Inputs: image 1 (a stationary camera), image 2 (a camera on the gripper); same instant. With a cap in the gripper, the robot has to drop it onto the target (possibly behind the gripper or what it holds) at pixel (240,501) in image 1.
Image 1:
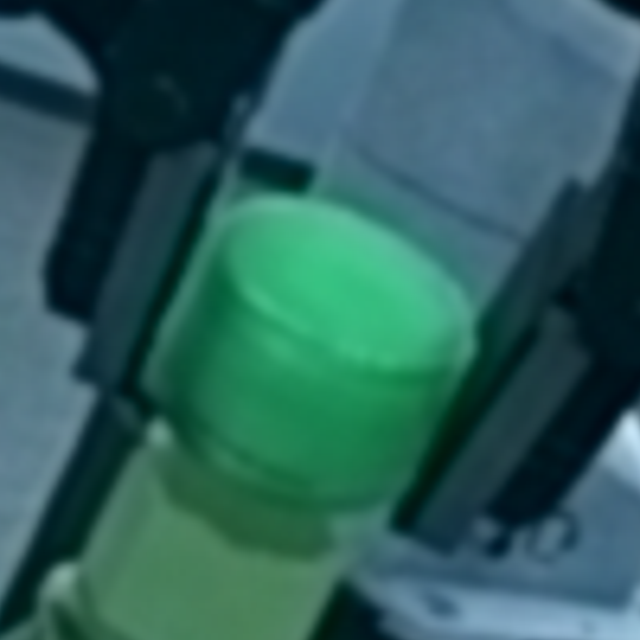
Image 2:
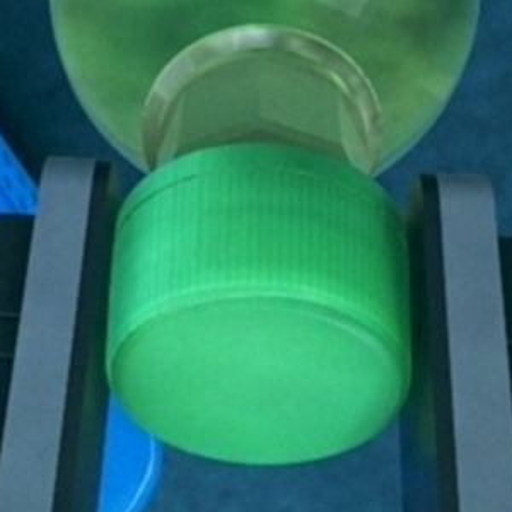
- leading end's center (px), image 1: x=279, y=414
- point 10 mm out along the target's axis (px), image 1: x=280, y=420
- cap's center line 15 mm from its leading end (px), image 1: x=334, y=305
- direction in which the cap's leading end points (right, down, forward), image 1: [-0.35, 0.82, 0.45]
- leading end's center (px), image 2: x=259, y=243
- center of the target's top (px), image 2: x=259, y=217
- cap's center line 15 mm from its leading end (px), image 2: x=256, y=360
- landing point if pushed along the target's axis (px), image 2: x=259, y=195
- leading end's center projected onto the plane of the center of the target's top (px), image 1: x=241, y=491

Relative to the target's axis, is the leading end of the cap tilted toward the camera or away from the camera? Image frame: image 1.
away

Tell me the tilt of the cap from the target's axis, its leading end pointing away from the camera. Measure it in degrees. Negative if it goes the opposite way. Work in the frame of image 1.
15

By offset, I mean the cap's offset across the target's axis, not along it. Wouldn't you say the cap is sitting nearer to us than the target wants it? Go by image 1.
No

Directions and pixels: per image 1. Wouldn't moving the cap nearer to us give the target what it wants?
Yes

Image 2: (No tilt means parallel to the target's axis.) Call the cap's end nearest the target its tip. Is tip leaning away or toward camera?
toward

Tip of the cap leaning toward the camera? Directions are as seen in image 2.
Yes
